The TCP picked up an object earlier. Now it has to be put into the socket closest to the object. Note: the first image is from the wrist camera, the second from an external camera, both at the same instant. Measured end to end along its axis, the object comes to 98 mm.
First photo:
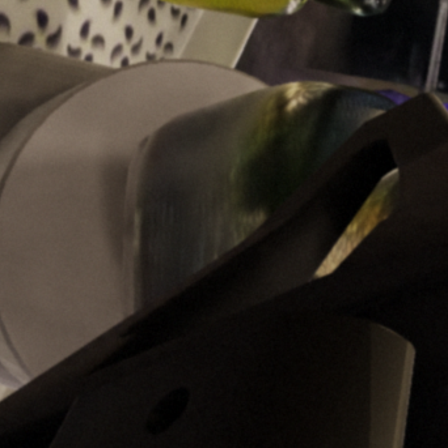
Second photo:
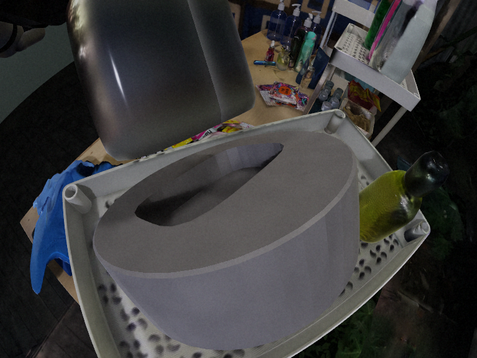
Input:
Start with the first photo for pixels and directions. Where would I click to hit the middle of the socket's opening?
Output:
(197, 246)

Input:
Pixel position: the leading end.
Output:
(204, 244)

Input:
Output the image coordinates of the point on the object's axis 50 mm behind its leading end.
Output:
(311, 246)

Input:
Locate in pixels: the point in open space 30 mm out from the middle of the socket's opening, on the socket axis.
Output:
(248, 248)

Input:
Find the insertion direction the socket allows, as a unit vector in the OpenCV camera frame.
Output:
[-0.63, 0.05, 0.78]

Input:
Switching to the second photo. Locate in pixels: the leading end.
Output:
(189, 130)

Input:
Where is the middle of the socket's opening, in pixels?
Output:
(213, 174)

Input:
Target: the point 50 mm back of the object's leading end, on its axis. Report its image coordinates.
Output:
(152, 13)

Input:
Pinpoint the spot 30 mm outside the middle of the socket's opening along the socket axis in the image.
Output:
(187, 98)

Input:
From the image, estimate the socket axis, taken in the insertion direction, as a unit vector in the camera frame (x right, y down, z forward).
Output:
[0.29, 0.88, 0.37]

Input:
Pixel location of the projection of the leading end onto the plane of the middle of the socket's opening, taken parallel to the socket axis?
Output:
(204, 173)

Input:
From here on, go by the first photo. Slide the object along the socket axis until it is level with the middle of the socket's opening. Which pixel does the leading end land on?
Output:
(175, 243)

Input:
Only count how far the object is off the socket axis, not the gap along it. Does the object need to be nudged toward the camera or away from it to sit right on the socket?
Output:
Away from it

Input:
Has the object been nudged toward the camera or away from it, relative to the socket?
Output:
Toward it

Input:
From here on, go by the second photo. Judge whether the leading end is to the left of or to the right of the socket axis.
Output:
left

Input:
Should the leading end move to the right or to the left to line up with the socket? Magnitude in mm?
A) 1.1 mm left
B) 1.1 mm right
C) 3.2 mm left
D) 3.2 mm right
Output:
D
